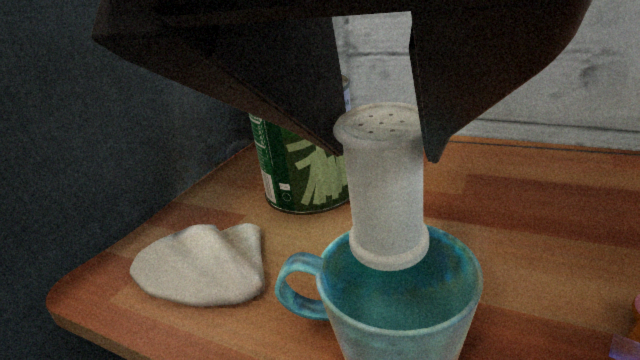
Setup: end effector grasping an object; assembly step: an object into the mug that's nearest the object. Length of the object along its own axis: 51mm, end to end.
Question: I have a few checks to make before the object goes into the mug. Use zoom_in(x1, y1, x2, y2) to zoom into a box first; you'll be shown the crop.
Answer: zoom_in(230, 10, 580, 360)
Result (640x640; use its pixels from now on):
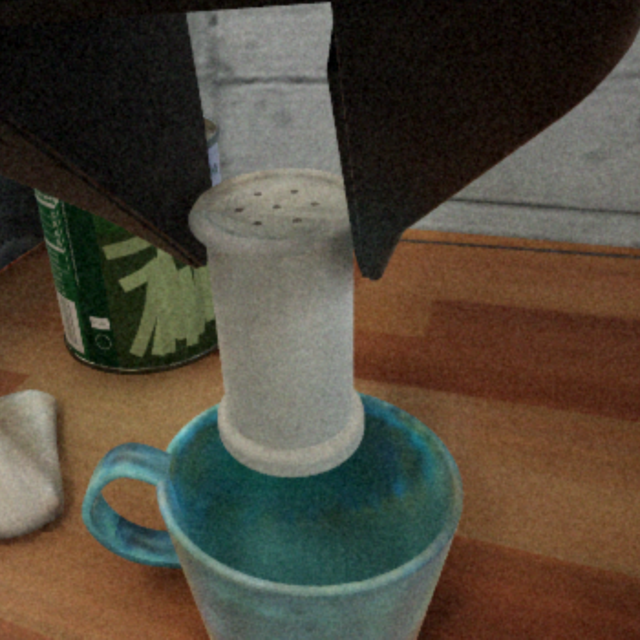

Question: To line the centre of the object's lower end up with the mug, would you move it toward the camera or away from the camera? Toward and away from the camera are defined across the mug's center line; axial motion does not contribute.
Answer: toward

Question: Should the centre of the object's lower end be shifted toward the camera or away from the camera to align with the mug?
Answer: toward
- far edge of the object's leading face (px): (288, 379)

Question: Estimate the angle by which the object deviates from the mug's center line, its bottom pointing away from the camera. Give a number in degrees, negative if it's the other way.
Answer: 5

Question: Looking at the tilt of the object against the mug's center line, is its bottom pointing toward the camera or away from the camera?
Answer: away
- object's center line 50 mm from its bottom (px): (276, 208)
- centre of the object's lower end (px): (290, 425)
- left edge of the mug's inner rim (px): (165, 469)

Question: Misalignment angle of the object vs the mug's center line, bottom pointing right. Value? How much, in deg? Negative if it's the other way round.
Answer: 1
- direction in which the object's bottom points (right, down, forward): [0.14, 0.82, 0.55]
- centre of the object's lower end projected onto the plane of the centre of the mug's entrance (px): (290, 440)
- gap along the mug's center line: 3.8 mm

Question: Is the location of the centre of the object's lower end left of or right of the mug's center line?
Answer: left

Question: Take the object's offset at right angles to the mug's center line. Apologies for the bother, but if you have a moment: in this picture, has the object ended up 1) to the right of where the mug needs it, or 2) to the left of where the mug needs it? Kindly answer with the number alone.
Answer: 2
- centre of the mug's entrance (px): (303, 469)
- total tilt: 5 degrees
